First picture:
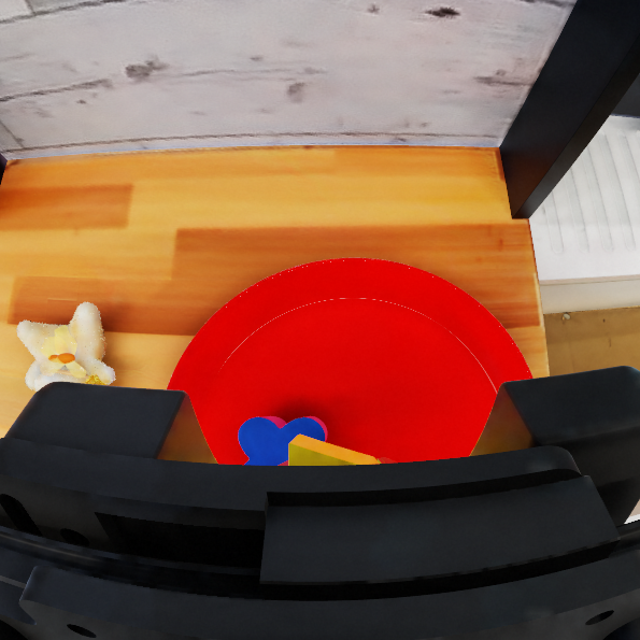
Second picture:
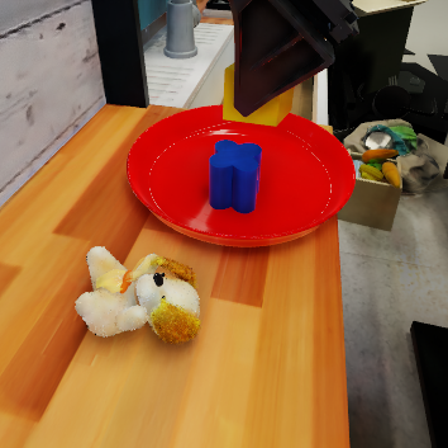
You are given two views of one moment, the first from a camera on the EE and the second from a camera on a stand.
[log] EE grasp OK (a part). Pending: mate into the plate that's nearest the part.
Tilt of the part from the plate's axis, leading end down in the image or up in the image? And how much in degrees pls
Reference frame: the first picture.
up, 1°
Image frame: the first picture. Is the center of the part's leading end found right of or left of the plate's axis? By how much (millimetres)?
left, 9.4 mm
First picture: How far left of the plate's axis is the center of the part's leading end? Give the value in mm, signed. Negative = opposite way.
9.4
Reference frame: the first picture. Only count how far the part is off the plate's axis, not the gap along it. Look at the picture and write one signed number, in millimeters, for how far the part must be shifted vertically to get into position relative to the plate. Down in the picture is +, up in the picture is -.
-13.6 mm
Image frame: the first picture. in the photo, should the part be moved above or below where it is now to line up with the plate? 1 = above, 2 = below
1
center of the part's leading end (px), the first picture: [337, 497]
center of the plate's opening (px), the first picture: [355, 450]
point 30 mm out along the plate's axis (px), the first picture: [360, 457]
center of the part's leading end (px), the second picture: [257, 115]
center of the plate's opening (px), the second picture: [239, 155]
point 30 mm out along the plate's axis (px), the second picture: [241, 123]
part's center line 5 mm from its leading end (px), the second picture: [258, 109]
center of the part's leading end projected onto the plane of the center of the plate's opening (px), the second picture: [254, 164]
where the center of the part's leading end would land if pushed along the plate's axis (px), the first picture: [334, 480]
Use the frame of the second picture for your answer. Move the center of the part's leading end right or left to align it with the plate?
left
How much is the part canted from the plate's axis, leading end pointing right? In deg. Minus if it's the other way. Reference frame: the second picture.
-1
